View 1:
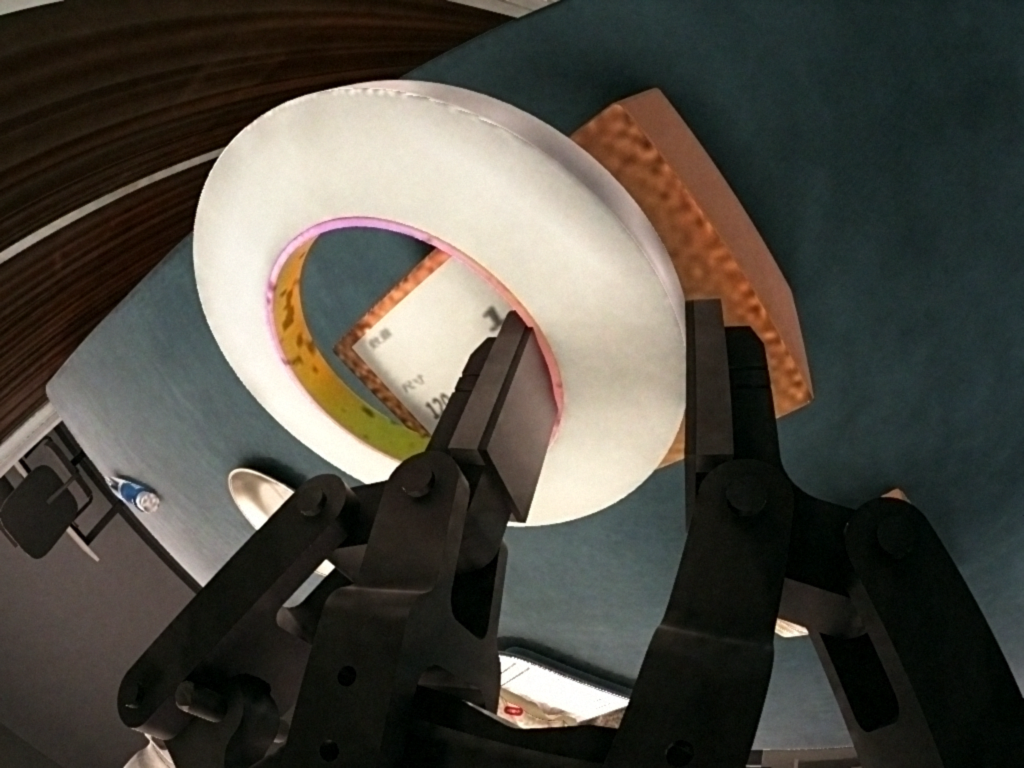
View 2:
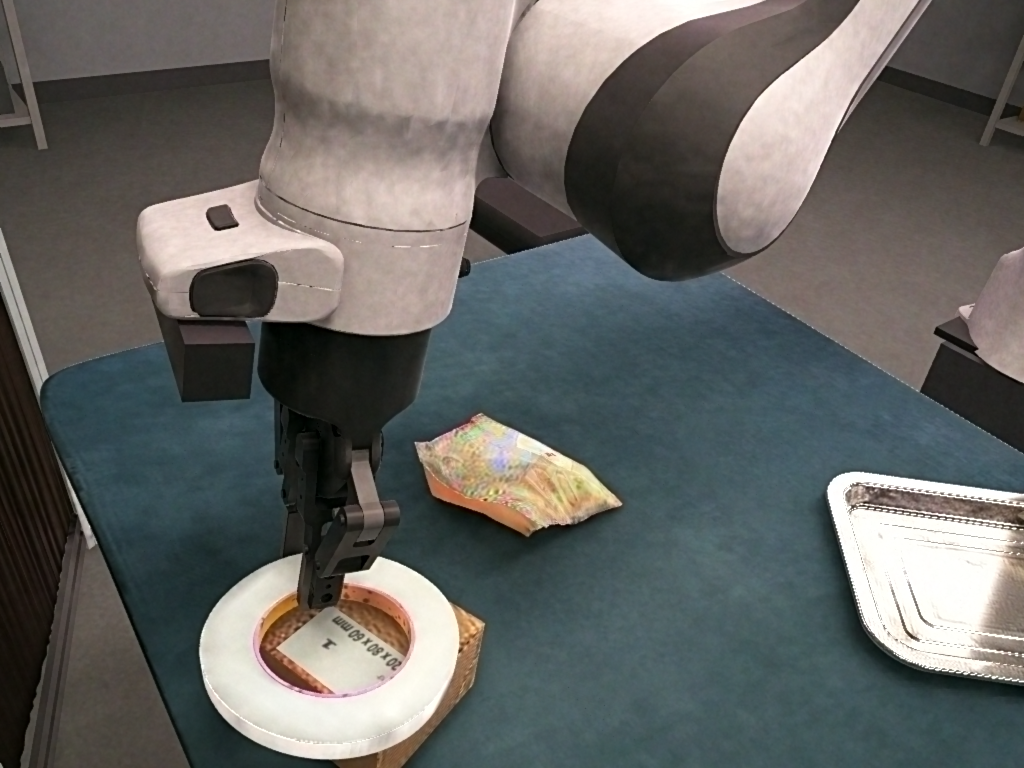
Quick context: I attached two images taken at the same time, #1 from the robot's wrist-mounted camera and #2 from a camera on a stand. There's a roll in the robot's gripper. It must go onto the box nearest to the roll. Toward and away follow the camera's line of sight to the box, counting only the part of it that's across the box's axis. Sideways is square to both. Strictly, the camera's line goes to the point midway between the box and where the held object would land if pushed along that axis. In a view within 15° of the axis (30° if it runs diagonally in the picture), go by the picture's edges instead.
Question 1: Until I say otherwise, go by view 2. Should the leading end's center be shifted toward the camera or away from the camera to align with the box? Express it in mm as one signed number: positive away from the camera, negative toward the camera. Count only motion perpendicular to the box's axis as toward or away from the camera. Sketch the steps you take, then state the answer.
View 2: leading end at (336, 649), box at (354, 621)
View 1: leading end at (427, 346), box at (543, 374)
Let g be the gap along the axis, d the offset away from view 2's camera, and s the offset to the right in view 2
s ≈ -10.0 mm
In view 2 it looks -13.1 mm out along the axis: 0.63 g + 0.77 d + 0.01 s = -13.1
In view 1 it looks 6.6 mm out along the axis: 0.63 g - 0.25 d + 0.74 s = 6.6
Solving: g = 11.7 mm, d = -26.5 mm
Final answer: 26.5

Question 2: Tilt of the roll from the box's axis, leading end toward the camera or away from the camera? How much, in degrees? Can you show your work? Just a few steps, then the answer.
If it were straight, the roll would be seen about 38° from end-on
It's seen about 42° from end-on
Its back end leans 42 - 38 = 4° away from the camera, so its leading end points toward the camera
Final answer: 4° toward

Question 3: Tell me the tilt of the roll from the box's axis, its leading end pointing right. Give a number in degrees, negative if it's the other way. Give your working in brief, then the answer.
Leading end at (336, 649)
10 mm back along its center line: (337, 635)
If it were straight, that would be at (335, 636)
The difference has a component of 2.6 px right
At about 2.06 px/mm, that's 2.6 / 2.06 = 1.3 mm
Its back end leans asin(1.3 / 10) = 7° that way, so its leading end points left
Final answer: -7
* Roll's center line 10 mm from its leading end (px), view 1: (411, 374)
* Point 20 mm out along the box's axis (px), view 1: (518, 423)
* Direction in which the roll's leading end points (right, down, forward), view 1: [0.26, -0.69, 0.68]
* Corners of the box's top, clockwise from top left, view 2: (218, 619), (334, 528), (486, 622), (379, 738)
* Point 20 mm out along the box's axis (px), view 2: (353, 596)
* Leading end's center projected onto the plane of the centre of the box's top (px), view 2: (336, 664)
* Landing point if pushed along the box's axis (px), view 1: (448, 322)
